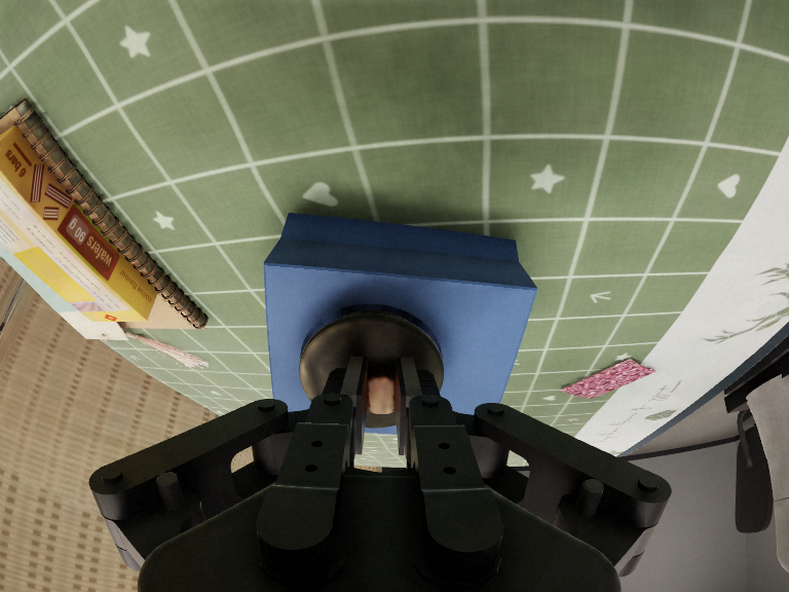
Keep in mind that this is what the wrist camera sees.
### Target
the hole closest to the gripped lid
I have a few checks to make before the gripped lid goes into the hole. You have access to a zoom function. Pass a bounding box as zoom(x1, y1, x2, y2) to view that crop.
zoom(230, 210, 500, 480)
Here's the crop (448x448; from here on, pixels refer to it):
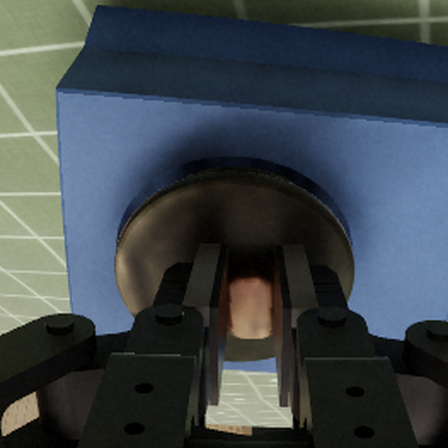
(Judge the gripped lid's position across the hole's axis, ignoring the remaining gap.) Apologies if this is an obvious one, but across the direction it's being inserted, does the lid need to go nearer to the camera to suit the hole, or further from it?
further
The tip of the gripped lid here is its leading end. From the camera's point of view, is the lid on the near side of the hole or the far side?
The near side.
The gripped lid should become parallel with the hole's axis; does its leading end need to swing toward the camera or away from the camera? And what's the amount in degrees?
away, 0.2°
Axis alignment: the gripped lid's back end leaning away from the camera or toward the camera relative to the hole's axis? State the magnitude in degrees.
away, 0.2°
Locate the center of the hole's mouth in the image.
[234, 259]
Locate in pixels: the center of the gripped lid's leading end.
[235, 246]
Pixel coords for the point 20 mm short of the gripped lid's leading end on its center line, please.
[233, 297]
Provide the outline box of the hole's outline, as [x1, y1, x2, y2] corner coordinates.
[116, 156, 352, 342]
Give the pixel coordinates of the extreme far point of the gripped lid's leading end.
[231, 314]
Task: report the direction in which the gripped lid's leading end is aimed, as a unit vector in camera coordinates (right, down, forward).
[-0.02, -0.48, 0.88]
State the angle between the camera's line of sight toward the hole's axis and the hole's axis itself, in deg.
38.4°
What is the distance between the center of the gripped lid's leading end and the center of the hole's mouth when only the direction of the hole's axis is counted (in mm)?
0.3 mm
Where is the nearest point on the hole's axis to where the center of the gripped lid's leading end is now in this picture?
[234, 260]
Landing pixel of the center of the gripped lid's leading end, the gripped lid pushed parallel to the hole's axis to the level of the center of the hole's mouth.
[235, 245]
